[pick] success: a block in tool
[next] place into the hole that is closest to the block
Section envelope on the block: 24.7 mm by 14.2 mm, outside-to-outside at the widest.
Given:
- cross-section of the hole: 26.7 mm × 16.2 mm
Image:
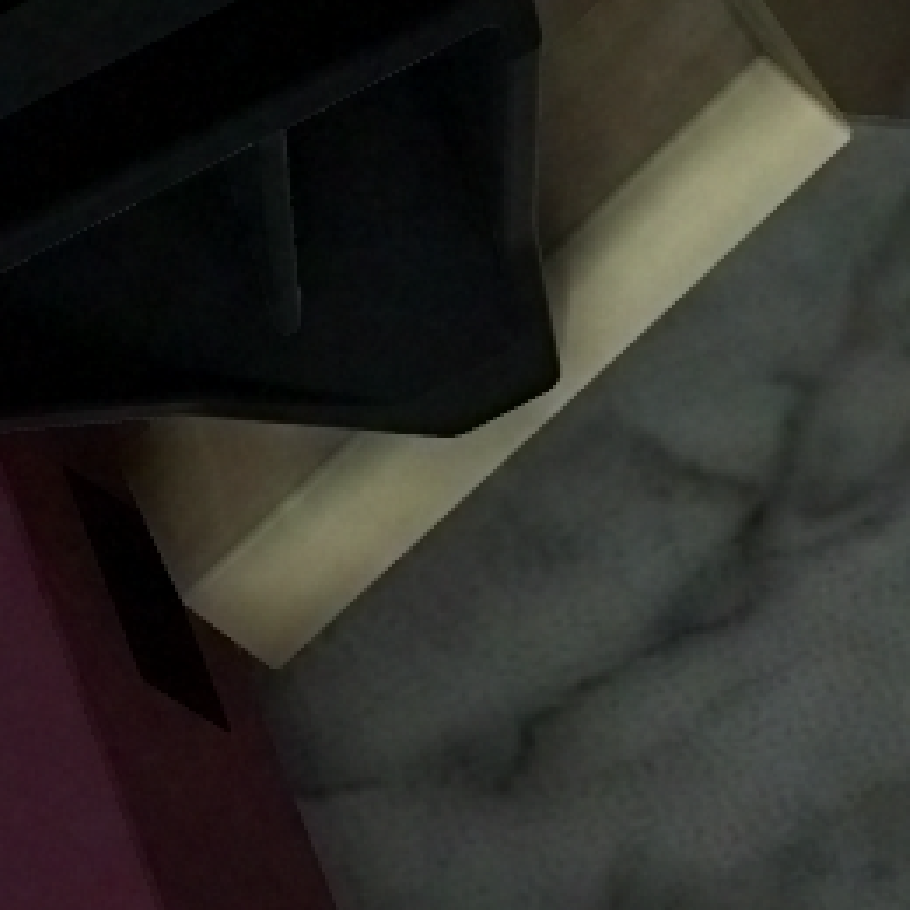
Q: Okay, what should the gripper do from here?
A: Tilt the block's back end 9 degrees down in the image and 3 degrees closer to the camera, pivoting on its leading end. Turn it 15 degrees counterclockwise, as seen from its back end. Then slide it straight in.
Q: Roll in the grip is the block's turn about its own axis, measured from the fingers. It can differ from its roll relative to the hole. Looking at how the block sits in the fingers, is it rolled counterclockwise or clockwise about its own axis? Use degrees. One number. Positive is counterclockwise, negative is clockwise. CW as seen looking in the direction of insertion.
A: -13
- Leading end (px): (193, 565)
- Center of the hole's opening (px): (146, 598)
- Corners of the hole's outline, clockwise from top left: (60, 461), (150, 520), (233, 735), (142, 679)
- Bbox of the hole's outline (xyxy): [60, 461, 233, 735]
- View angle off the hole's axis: 71 degrees
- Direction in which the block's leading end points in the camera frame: [-0.72, 0.66, 0.22]
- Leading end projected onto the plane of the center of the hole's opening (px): (145, 597)
